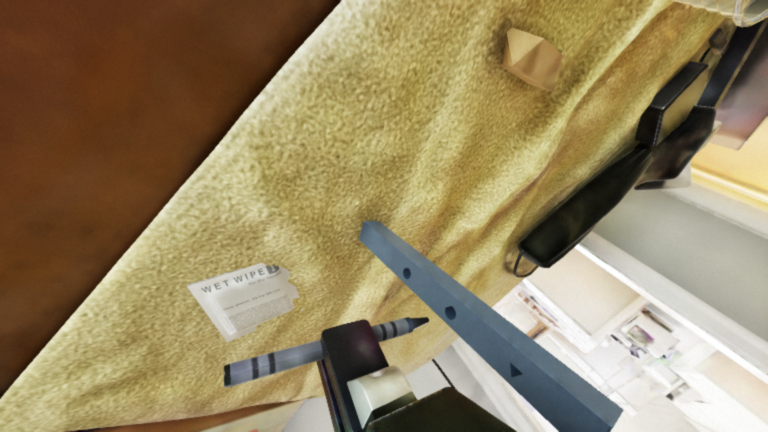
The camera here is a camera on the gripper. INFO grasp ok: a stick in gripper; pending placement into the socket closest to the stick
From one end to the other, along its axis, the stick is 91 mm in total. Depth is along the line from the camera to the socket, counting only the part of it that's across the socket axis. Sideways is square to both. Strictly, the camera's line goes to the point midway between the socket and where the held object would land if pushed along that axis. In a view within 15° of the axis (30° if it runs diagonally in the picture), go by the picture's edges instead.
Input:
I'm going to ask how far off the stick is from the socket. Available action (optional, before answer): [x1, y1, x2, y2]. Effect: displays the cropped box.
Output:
[370, 260, 480, 370]
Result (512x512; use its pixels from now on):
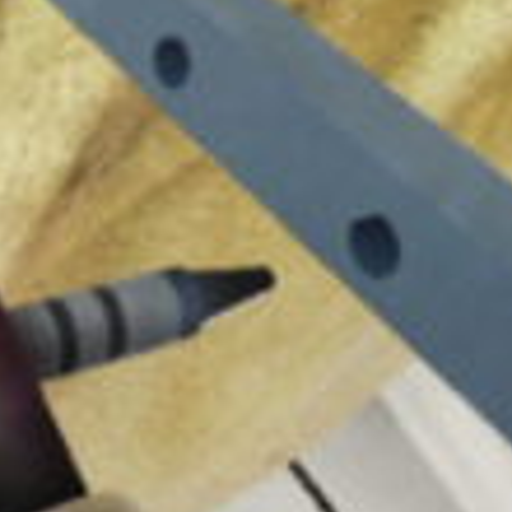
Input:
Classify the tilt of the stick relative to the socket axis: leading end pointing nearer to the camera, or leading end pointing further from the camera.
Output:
nearer
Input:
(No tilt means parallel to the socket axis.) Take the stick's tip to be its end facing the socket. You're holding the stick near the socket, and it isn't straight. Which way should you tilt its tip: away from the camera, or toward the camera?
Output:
away
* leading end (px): [271, 277]
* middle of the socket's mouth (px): [374, 245]
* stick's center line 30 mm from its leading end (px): [36, 343]
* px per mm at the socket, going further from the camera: 6.2
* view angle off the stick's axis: 54.1 degrees
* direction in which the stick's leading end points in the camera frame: [0.86, -0.03, 0.50]
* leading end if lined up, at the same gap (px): [270, 276]
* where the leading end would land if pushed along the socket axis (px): [374, 246]
